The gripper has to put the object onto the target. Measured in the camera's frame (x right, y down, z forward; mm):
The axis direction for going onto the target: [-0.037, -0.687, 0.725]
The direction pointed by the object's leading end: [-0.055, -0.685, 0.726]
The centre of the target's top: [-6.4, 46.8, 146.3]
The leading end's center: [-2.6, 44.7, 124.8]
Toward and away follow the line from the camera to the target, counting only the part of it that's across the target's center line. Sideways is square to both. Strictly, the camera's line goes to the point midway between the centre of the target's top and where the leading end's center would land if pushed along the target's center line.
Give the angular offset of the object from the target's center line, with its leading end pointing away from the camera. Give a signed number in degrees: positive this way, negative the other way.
0
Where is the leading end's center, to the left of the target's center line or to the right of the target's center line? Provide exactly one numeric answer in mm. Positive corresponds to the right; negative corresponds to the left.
+3.0
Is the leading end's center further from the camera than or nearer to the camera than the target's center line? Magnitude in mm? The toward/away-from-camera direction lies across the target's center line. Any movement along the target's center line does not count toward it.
16.4 mm nearer
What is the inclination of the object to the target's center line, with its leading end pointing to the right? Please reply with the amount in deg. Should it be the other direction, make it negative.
-1
